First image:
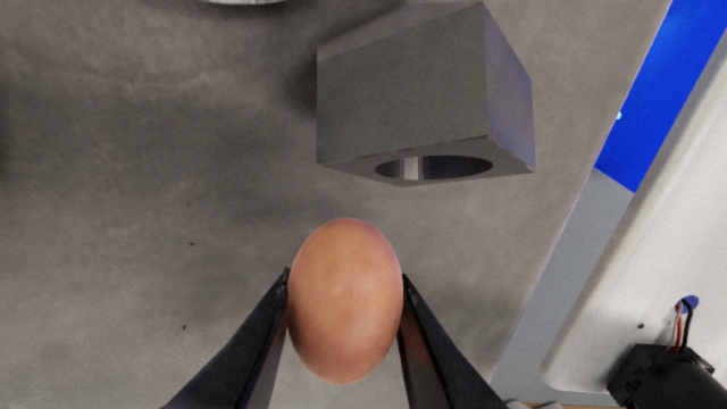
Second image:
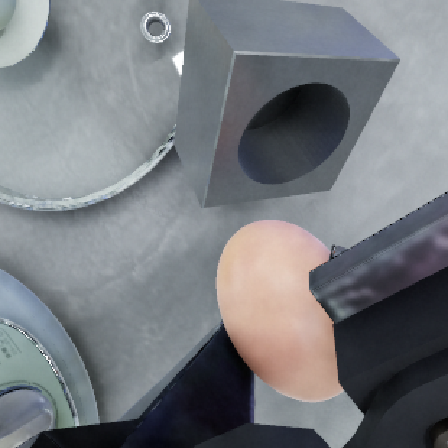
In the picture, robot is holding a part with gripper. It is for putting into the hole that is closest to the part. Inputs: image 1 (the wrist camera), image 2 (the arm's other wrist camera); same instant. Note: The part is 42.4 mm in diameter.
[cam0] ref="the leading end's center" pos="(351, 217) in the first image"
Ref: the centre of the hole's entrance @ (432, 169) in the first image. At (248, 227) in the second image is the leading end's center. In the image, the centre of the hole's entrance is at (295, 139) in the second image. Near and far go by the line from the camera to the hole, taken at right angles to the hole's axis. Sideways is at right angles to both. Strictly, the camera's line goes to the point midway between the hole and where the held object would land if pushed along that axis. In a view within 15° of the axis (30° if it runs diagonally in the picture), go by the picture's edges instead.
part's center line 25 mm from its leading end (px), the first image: (345, 286)
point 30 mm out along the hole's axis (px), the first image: (434, 249)
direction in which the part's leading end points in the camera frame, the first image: [0.08, -1.00, -0.06]
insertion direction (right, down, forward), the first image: [0.00, -0.99, 0.12]
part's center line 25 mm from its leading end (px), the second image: (280, 290)
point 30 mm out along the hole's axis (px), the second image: (337, 199)
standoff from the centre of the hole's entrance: 18.5 mm
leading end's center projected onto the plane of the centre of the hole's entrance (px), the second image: (230, 191)
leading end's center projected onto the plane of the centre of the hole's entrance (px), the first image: (351, 167)
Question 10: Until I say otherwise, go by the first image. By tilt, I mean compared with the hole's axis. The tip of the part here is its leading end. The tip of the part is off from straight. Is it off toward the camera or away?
toward
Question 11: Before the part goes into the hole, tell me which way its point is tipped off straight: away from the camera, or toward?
Toward
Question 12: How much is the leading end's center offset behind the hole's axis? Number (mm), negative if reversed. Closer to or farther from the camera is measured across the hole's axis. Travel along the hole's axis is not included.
-6.2
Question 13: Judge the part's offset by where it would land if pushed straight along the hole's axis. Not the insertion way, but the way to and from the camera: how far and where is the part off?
6.2 mm too close to the camera
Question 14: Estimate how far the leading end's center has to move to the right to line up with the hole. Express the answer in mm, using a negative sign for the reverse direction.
+30.0
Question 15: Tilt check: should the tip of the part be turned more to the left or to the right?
left
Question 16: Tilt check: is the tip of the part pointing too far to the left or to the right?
right
